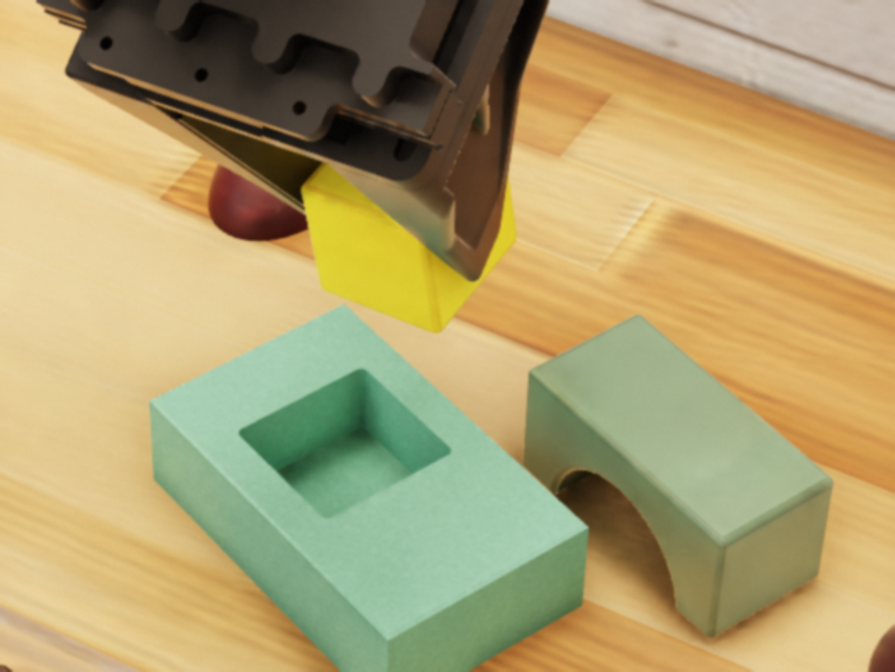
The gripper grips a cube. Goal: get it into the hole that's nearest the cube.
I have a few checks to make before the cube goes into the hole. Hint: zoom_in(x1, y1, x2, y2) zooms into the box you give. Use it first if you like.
zoom_in(80, 50, 620, 590)
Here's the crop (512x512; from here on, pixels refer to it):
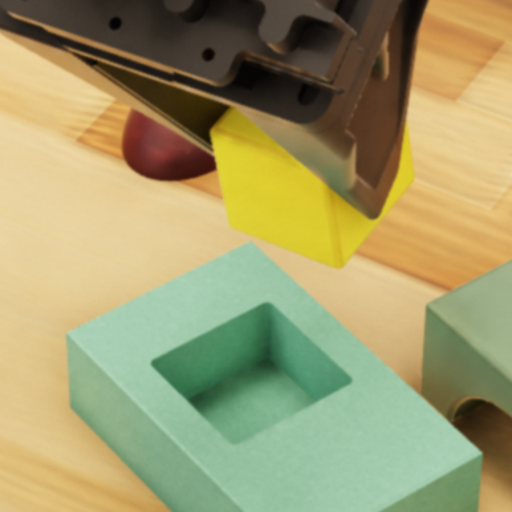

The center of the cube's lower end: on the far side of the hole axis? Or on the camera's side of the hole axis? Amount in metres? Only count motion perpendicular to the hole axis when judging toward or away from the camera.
Far side, 0.0153 m

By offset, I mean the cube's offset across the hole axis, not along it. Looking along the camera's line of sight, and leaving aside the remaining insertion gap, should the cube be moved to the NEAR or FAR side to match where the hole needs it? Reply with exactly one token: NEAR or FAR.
NEAR

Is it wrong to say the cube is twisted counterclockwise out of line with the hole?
No

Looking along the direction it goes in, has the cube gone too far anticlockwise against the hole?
Yes

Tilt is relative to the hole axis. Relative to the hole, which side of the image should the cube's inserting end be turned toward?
Left

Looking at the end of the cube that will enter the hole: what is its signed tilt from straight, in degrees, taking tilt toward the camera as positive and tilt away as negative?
-3°

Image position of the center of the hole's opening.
(251, 371)

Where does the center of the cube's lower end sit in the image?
(322, 204)

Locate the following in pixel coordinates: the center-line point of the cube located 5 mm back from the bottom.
(319, 187)

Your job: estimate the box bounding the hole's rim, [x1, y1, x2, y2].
[147, 300, 355, 446]

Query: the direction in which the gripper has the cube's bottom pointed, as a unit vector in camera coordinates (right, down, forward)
[0.11, 0.68, 0.72]

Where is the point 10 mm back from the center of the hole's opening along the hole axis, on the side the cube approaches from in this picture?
(251, 338)

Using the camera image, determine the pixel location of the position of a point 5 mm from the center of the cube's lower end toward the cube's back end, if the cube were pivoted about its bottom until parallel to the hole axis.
(323, 186)

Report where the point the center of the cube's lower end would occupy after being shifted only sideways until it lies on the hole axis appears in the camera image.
(251, 253)

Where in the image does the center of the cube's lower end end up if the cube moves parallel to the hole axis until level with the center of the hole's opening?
(319, 322)
